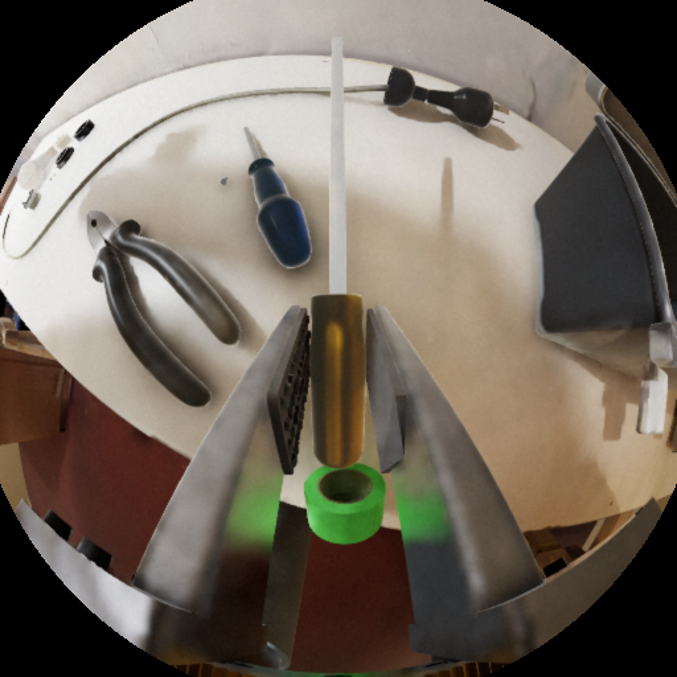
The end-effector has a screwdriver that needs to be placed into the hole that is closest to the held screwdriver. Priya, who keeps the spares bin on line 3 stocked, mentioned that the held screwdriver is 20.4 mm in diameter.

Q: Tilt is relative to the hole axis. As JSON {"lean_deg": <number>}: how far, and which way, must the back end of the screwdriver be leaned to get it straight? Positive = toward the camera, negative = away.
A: {"lean_deg": 1.8}
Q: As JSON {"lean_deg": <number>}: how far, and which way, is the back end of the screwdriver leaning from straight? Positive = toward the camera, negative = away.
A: {"lean_deg": -1.8}
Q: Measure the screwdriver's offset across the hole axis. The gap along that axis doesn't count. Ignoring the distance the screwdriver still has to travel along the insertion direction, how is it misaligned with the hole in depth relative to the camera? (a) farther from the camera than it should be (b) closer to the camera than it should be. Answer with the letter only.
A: a
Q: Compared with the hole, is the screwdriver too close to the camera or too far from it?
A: Too far
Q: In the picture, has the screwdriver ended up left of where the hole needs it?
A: Yes
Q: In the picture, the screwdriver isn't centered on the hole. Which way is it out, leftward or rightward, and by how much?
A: Leftward, 2.3 mm
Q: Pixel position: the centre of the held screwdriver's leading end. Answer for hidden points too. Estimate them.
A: (338, 459)
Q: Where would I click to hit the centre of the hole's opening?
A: (344, 485)
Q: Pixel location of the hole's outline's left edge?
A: (319, 485)
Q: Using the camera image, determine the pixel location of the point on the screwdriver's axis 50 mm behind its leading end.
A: (337, 337)
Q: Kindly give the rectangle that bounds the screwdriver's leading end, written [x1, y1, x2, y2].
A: [317, 448, 359, 471]
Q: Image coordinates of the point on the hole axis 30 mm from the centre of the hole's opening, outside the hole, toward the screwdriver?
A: (343, 423)
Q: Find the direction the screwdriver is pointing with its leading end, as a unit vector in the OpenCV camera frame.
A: [0.01, 0.99, 0.13]
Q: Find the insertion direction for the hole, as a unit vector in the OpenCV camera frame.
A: [0.03, 0.99, 0.16]
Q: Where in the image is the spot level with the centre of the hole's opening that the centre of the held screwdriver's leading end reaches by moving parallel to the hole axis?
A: (339, 477)
